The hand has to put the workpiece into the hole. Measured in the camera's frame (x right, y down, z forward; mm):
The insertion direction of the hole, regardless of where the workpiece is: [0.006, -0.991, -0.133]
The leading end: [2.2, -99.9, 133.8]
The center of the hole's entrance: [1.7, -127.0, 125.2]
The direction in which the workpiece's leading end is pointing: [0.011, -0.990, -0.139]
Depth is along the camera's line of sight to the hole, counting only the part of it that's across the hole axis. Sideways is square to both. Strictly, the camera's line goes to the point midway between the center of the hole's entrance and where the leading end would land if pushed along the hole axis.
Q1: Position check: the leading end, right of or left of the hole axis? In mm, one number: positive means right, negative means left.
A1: 0.7
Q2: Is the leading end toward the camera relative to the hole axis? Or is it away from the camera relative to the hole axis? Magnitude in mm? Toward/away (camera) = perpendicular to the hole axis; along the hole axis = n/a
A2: Away, 5.0 mm
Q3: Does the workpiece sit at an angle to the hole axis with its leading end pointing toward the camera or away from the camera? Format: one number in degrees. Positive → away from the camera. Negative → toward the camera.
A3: 0
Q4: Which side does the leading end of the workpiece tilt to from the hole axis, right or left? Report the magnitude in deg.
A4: 0°
